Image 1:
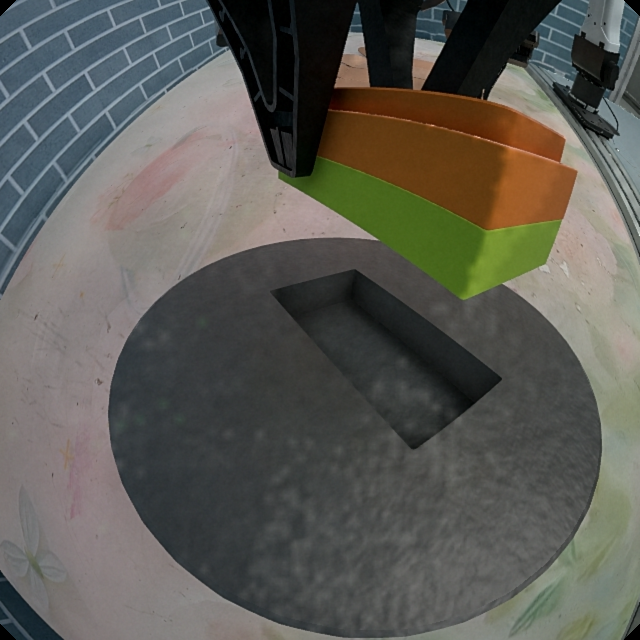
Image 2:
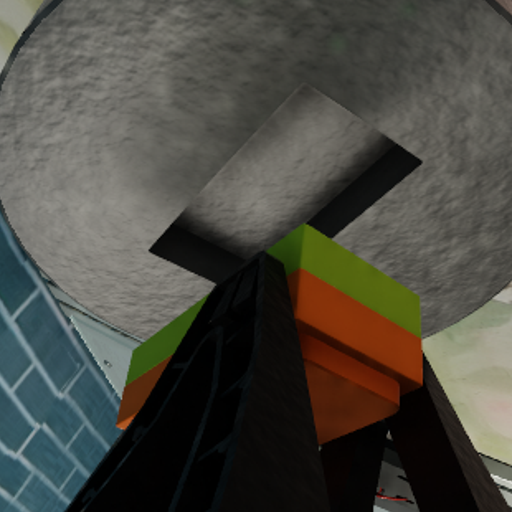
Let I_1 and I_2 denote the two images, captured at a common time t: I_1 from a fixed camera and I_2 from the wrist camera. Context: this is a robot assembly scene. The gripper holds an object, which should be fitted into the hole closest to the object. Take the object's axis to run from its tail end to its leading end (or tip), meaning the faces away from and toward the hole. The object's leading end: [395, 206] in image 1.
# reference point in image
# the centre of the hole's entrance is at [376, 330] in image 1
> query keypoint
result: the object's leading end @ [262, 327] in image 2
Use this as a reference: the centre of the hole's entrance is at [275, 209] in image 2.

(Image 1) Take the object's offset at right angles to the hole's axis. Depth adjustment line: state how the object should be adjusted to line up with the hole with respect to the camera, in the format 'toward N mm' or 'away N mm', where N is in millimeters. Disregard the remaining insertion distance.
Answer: away 1.8 mm

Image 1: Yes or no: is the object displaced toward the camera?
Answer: Yes

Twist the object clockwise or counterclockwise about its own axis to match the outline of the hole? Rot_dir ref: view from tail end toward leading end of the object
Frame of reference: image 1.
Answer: Counterclockwise

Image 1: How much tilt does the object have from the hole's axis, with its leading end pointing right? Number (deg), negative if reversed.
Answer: -1

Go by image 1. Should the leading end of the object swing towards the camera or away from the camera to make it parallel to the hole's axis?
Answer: Towards

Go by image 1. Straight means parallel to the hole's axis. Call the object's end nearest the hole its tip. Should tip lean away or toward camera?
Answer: toward
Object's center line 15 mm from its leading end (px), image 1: [404, 140]
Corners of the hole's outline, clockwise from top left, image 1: [268, 291], [355, 268], [503, 378], [413, 451]
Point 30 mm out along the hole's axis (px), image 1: [393, 230]
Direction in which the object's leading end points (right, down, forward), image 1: [-0.04, 0.76, 0.65]
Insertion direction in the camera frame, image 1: [-0.04, 0.80, 0.59]
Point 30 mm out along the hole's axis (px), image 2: [271, 304]
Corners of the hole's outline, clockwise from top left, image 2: [303, 81], [423, 162], [255, 302], [147, 251]
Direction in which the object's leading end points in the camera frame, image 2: [0.07, -0.76, 0.64]
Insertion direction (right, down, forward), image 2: [0.00, -0.75, 0.66]
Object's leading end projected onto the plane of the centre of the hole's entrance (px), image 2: [268, 208]
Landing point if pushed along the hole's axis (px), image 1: [374, 334]

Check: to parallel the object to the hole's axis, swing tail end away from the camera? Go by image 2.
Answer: No

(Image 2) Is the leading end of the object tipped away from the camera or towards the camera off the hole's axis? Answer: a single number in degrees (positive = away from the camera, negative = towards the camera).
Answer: -2
